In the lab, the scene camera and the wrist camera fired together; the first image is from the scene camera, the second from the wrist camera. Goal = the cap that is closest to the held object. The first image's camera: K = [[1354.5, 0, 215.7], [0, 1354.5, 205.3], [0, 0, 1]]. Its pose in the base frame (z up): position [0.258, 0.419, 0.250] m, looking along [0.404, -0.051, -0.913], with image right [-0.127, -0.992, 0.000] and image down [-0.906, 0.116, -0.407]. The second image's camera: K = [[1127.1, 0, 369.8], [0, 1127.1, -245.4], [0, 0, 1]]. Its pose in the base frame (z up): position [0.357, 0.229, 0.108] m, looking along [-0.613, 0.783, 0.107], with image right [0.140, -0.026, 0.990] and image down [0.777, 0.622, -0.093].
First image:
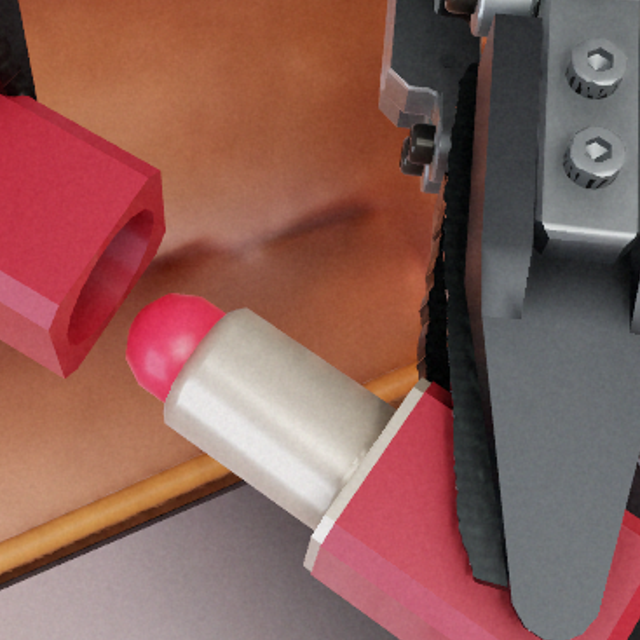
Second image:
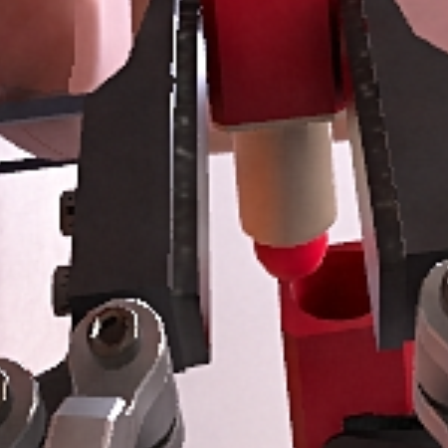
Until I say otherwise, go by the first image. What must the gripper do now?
Swing the held object's tail end 4 degrees toward the top of the picture, pivoting on its leading end. Shift the held object 0.0024 m toward the top of the picture and 0.0073 m nearer to the camera. Then push it straight in.
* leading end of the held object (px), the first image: (139, 319)
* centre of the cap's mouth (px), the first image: (111, 277)
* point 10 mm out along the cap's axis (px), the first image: (190, 324)
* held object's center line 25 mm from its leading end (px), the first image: (325, 449)
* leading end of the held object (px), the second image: (293, 271)
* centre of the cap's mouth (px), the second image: (342, 283)
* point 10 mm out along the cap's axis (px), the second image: (337, 229)
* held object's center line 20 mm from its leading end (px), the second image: (283, 154)
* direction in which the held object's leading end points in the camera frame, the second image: [0.06, 0.99, 0.15]
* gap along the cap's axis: 0.0033 m
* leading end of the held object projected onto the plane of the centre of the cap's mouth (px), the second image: (295, 289)
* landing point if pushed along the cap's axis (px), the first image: (114, 304)
